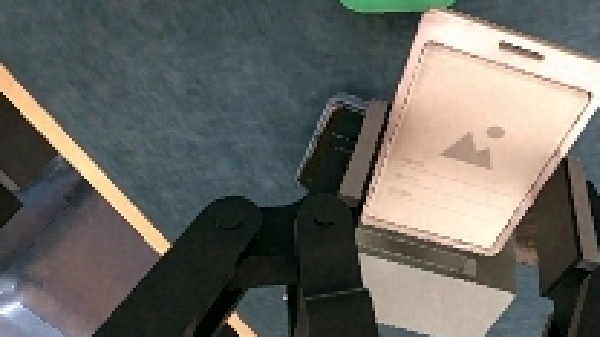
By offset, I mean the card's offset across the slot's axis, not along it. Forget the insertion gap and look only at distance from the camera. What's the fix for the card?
Move it away from the camera.
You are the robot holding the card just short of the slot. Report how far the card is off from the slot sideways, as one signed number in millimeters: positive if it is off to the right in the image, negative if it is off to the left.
+7.5 mm
